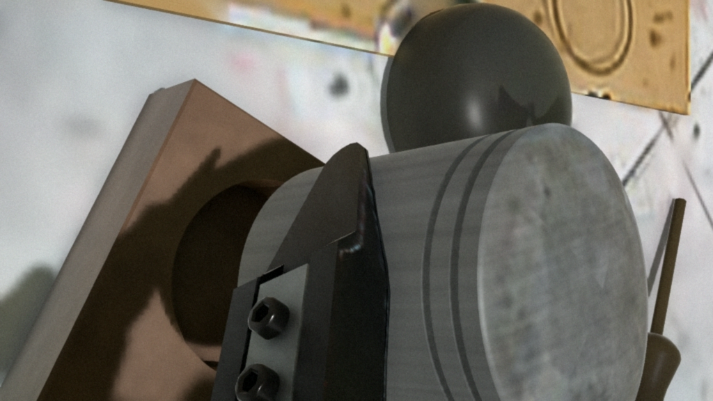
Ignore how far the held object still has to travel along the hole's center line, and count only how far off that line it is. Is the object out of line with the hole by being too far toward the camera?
Yes
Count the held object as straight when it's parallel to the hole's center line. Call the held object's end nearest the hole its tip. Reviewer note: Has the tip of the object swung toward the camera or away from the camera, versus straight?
The tip has swung 8° toward the camera.
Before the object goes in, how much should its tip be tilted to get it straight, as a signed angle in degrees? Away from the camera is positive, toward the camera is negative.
+8°
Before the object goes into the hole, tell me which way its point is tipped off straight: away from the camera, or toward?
Toward
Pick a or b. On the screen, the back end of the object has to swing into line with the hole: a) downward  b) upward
a
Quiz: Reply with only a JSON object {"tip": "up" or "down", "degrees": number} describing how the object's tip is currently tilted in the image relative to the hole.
{"tip": "down", "degrees": 6}
